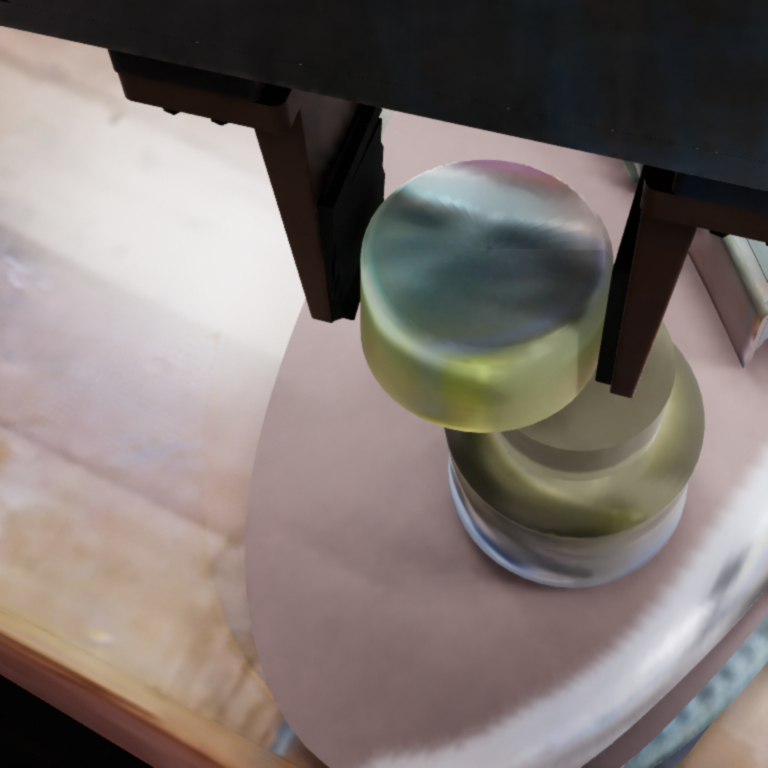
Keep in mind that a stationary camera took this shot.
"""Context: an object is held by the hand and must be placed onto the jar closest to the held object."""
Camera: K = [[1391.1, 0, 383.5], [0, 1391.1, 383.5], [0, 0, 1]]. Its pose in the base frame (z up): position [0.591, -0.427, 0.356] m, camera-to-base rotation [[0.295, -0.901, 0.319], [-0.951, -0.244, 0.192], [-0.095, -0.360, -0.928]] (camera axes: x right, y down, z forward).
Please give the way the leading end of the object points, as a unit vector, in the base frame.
[-0.24, 0.00, -0.97]
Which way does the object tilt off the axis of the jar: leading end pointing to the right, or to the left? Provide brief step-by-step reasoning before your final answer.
Leading end at (481, 326)
20 mm back along its center line: (485, 259)
If it were straight, that would be at (477, 281)
The difference has a component of 6.8 px to the right
At about 5.57 px/mm, that's 6.8 / 5.57 = 1.2 mm
Its top leans asin(1.2 / 20) = 3° that way, so its leading end points to the left
Answer: Left
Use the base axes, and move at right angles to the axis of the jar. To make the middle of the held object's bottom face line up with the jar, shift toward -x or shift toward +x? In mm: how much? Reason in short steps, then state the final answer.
Move to the right ≈ 18.6 mm, along [0.26, -0.97, 0.00]
Move away from the viewer ≈ -2.8 mm, along [0.97, 0.26, 0.00]
x: 18.6 × 0.26 + -2.8 × 0.97 = 2.1 mm
Answer: +x, 2.1 mm
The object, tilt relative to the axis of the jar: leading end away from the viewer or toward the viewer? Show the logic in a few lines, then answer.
If it were straight, the object would be seen about 24° from end-on
It's seen about 37° from end-on
Its top leans 37 - 24 = 13° away from the viewer, so its leading end points toward the viewer
Answer: Toward
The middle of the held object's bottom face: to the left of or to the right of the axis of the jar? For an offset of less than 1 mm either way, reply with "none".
Left
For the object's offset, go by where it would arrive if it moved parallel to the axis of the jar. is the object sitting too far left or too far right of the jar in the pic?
too far left
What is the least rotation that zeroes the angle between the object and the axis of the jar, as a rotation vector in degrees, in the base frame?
[0, -14, 0]
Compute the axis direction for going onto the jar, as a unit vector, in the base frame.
[0.00, 0.00, -1.00]
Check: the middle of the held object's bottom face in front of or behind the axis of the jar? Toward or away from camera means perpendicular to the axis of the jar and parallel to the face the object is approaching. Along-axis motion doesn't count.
Behind
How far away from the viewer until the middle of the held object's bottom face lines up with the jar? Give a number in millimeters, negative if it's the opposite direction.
-2.8
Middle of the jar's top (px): (577, 359)
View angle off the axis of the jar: 22°
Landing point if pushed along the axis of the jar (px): (482, 345)
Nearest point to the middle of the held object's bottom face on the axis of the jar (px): (579, 339)
